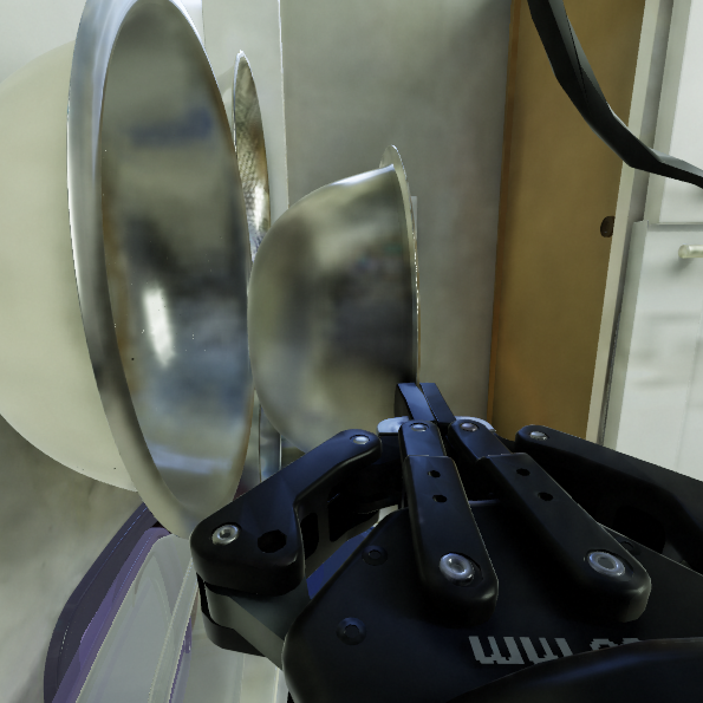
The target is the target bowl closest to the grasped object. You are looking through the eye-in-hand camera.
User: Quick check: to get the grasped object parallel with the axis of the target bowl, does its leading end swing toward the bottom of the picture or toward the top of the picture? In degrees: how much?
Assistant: 0.0 degrees

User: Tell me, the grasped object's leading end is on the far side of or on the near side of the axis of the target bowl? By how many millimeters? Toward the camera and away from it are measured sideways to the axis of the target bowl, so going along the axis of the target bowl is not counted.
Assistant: Hard to tell from this view: probably between 10.0 mm to the near side and 1.0 mm to the far side. A closer look or another angle would help.
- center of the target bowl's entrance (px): (202, 289)
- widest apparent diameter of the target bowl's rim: 487 px
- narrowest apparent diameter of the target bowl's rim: 152 px
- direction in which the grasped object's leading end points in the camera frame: [-1.00, 0.03, -0.02]
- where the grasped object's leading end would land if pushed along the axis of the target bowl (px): (203, 335)
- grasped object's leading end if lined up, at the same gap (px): (259, 288)
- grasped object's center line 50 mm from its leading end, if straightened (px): (342, 331)
